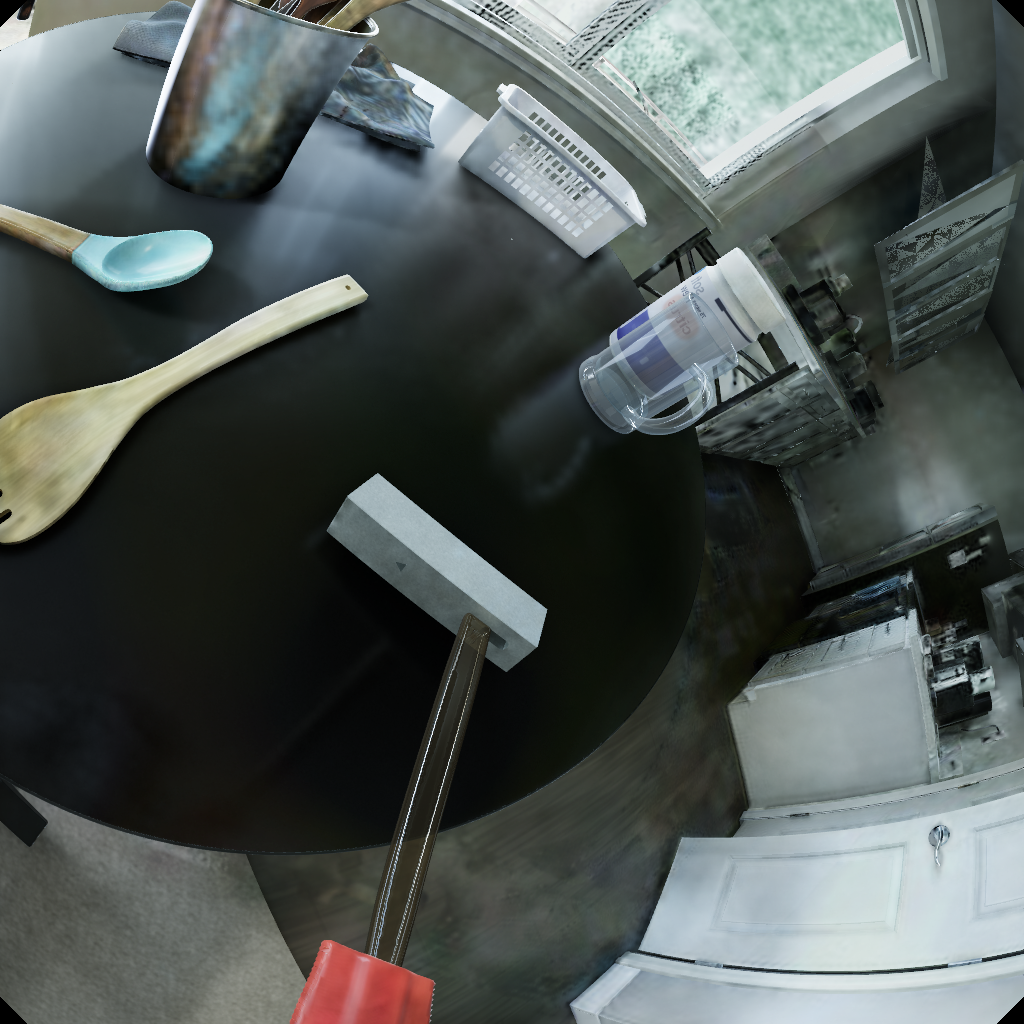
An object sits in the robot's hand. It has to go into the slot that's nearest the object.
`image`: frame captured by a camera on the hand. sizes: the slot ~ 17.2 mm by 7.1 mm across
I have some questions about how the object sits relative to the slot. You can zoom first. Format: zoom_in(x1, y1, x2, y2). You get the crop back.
zoom_in(390, 550, 550, 710)
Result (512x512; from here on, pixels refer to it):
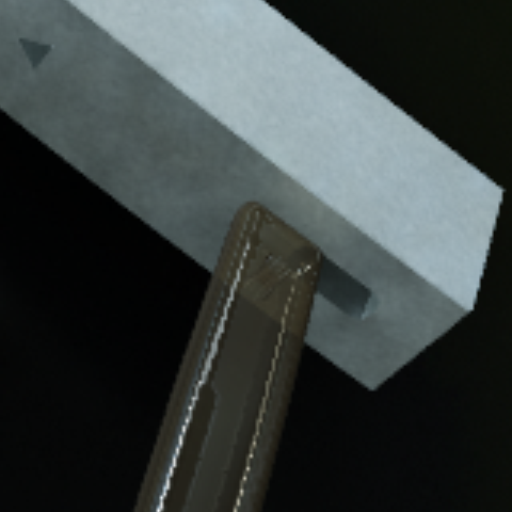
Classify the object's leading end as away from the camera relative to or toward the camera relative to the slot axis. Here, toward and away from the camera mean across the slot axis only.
Toward
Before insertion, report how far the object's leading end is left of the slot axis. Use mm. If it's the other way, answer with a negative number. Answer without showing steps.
11
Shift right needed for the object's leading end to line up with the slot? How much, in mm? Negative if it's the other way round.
11
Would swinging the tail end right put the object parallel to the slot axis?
No
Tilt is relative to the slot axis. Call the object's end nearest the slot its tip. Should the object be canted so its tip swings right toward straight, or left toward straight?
Right
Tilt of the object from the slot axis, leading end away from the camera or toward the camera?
Away
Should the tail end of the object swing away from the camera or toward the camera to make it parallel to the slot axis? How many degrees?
6° away
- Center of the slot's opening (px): (332, 283)
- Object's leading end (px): (280, 231)
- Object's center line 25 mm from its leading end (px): (254, 322)
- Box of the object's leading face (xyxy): [236, 196, 324, 266]
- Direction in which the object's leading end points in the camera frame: [0.09, -0.34, 0.94]
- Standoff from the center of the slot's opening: 2 mm
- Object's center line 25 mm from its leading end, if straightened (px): (235, 330)
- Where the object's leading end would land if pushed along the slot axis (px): (283, 224)
